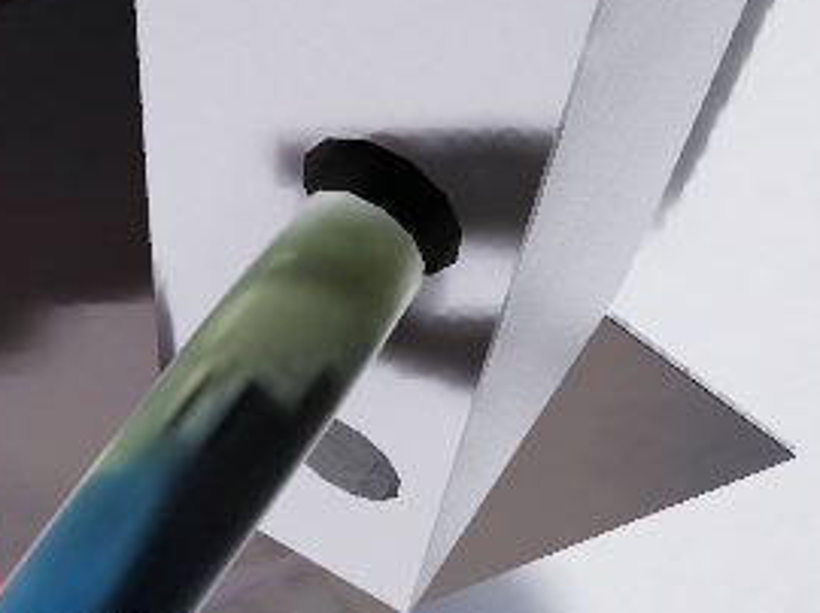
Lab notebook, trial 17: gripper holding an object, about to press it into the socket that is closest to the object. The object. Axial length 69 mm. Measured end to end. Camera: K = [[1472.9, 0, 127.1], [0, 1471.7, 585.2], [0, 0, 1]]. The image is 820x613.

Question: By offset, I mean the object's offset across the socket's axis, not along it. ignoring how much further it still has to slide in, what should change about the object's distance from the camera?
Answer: make it farther
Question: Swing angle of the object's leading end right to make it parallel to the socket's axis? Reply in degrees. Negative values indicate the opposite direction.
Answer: 0
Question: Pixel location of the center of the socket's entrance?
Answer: (380, 208)
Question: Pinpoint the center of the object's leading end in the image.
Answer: (361, 243)
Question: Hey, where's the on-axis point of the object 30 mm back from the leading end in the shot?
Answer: (106, 589)
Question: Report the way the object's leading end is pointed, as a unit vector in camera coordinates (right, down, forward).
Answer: [0.56, -0.77, 0.31]
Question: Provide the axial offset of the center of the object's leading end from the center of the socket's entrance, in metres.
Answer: 0.007 m
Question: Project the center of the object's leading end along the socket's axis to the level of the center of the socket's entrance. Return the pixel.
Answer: (411, 175)
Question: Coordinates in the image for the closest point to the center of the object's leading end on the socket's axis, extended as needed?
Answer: (331, 274)
